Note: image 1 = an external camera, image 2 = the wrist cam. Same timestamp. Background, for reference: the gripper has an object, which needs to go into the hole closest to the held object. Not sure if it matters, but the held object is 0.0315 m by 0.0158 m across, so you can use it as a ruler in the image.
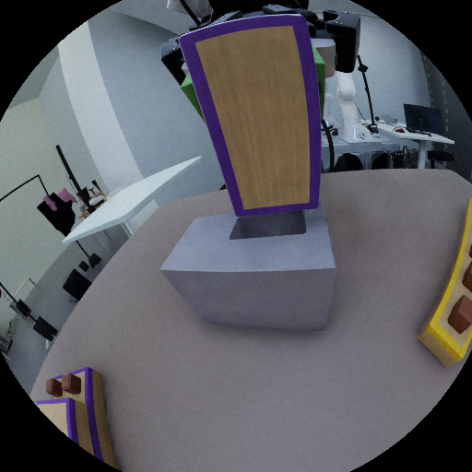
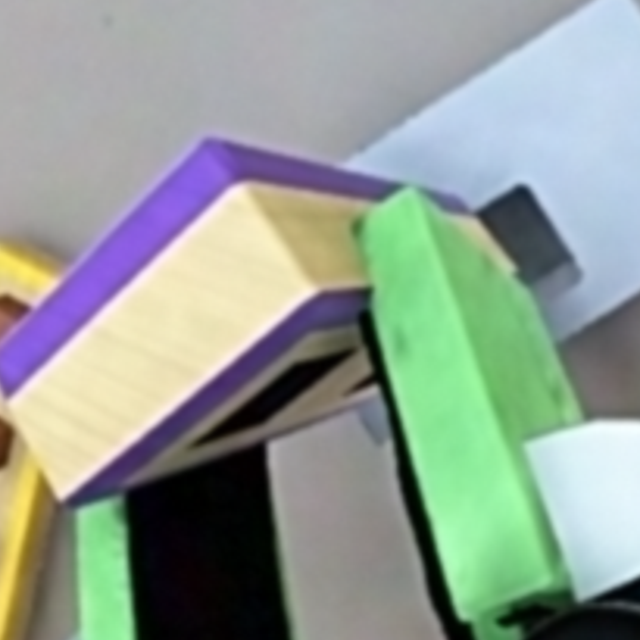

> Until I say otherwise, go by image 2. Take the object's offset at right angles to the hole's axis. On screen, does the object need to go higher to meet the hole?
Yes
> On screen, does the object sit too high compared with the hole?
No
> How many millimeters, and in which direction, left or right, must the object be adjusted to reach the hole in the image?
6.8 mm, right
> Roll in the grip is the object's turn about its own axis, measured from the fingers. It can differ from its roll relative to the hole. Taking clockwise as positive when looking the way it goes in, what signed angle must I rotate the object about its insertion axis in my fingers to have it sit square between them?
9°
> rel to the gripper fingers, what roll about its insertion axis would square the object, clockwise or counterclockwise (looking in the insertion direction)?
clockwise
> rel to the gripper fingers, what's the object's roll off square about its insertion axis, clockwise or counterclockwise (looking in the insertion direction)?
counterclockwise
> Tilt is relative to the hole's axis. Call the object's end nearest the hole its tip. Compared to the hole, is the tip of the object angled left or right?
Right.
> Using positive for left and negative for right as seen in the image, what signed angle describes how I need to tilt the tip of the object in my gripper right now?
11°
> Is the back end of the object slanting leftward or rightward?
It slants leftward.
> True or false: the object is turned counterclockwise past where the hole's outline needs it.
True
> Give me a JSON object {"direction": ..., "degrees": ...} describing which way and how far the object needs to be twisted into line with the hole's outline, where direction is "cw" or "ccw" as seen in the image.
{"direction": "cw", "degrees": 8}
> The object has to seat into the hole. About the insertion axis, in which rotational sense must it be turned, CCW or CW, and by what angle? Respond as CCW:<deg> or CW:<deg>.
CW:8
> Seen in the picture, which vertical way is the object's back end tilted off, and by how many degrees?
Up, 5°
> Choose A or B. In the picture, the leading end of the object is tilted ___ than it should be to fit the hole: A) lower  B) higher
A
